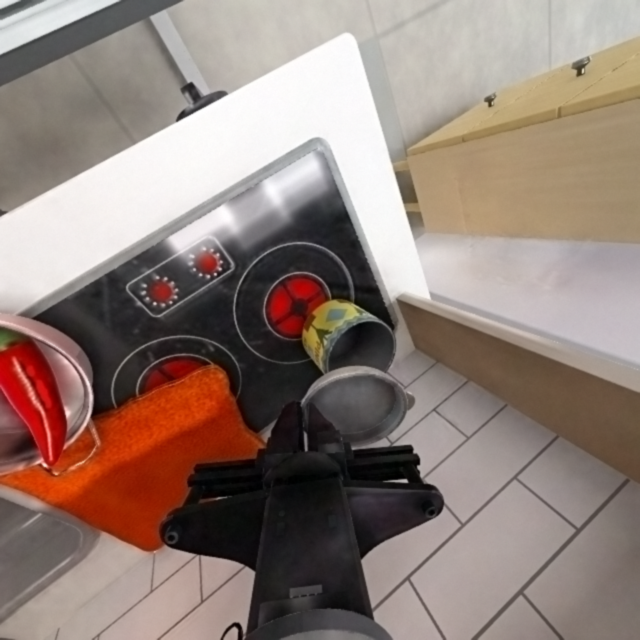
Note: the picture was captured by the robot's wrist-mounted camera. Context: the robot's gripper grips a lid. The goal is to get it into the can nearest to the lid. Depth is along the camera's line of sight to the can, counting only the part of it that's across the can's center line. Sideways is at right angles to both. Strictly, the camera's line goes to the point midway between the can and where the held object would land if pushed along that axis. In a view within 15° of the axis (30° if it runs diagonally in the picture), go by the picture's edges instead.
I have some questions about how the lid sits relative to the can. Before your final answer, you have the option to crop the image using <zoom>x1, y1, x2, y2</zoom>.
<zoom>180, 260, 410, 490</zoom>
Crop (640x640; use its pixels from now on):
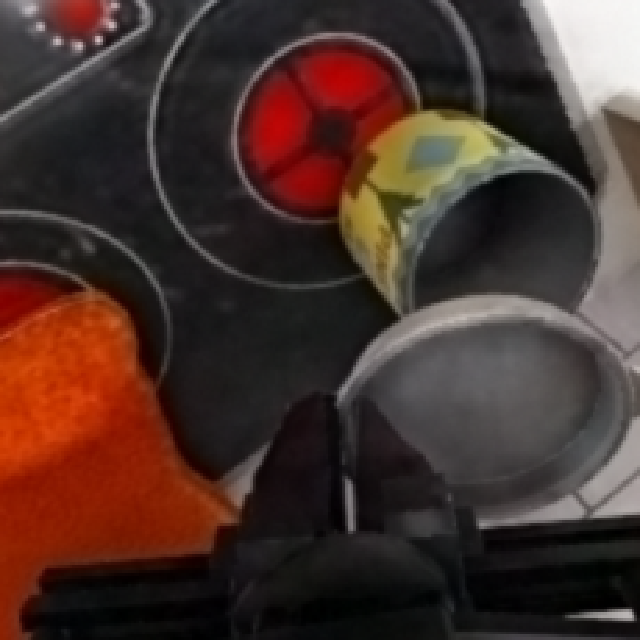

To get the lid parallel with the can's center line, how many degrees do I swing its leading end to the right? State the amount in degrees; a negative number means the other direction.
-20

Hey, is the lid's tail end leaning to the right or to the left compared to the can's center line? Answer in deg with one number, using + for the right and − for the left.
-20

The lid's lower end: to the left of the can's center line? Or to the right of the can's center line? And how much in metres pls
0.0274 m left

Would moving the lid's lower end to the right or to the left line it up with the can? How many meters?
0.0274 m right

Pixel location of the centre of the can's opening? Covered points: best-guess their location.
(508, 269)

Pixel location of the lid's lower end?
(475, 394)

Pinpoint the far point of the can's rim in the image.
(557, 324)

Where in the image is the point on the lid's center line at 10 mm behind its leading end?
(484, 430)

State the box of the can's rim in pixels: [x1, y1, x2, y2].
[413, 170, 595, 360]

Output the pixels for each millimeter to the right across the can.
3.6

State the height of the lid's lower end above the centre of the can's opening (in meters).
0.0374

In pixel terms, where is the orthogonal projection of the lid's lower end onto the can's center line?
(592, 342)

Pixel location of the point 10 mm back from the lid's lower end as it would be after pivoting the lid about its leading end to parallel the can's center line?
(499, 422)

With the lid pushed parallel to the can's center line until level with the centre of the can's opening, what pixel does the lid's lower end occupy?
(406, 309)
